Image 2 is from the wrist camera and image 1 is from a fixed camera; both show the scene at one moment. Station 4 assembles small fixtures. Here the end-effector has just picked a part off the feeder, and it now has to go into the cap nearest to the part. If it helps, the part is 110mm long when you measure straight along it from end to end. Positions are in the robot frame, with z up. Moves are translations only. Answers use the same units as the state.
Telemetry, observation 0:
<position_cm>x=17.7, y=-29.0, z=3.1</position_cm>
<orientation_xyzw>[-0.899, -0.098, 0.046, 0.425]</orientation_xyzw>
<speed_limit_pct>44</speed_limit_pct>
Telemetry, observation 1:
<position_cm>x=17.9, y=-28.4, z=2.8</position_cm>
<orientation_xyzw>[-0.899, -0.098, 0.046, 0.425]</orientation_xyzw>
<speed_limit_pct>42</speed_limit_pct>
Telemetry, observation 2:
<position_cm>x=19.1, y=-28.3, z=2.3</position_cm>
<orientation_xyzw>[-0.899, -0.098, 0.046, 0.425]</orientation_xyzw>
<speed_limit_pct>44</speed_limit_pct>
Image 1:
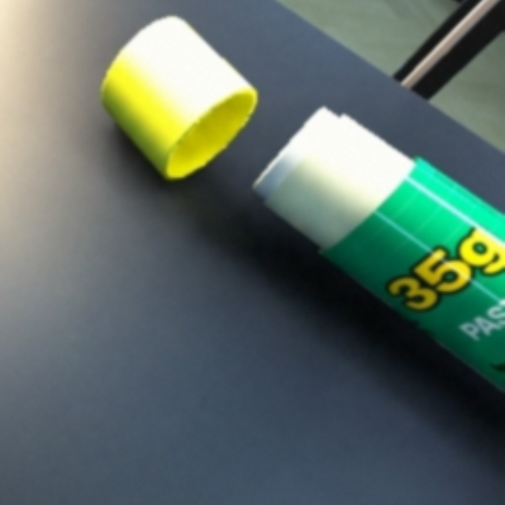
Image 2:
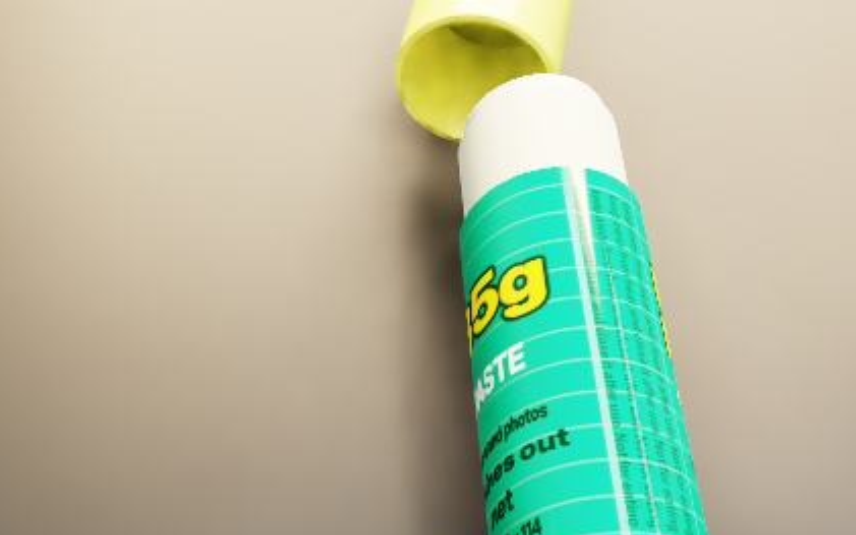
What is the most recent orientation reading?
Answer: [-0.899, -0.098, 0.046, 0.425]
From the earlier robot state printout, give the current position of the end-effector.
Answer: x=19.1, y=-28.3, z=2.3
